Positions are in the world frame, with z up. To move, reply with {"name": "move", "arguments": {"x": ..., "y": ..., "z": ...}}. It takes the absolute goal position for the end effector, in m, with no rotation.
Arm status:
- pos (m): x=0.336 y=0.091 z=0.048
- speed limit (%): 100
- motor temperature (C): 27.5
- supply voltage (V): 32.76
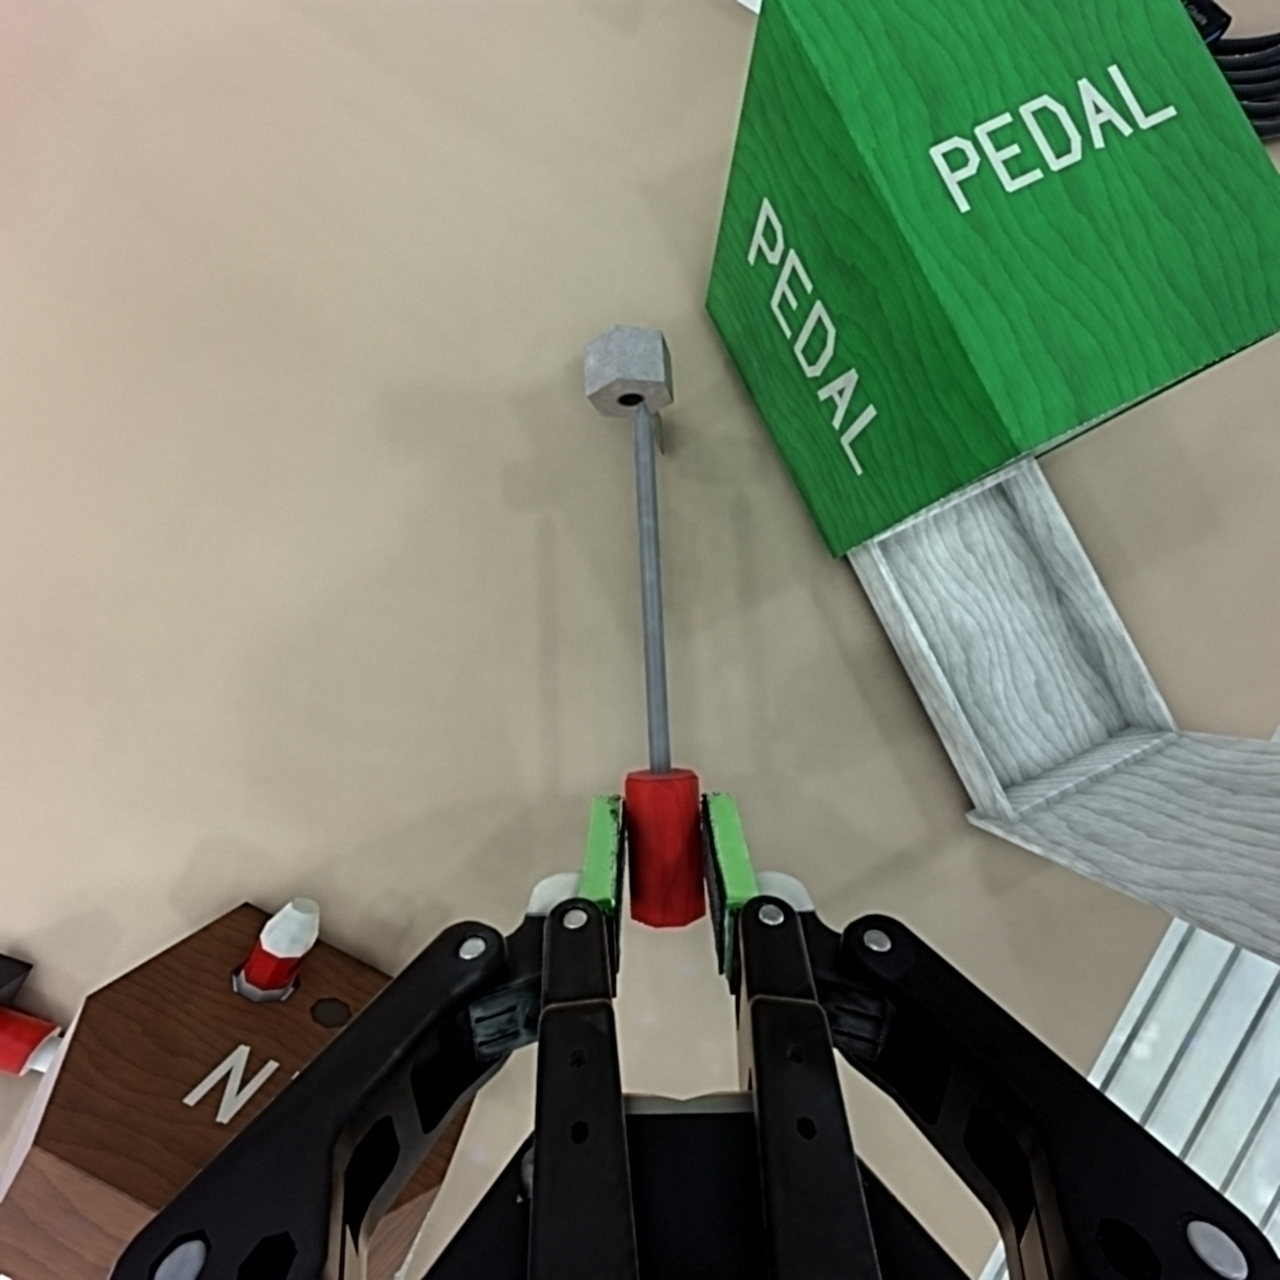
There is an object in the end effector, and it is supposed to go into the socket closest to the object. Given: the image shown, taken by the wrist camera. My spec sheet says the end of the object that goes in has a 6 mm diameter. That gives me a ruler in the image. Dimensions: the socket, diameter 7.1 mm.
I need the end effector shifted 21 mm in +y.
{"name": "move", "arguments": {"x": 0.336, "y": 0.112, "z": 0.048}}
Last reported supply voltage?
32.76 V
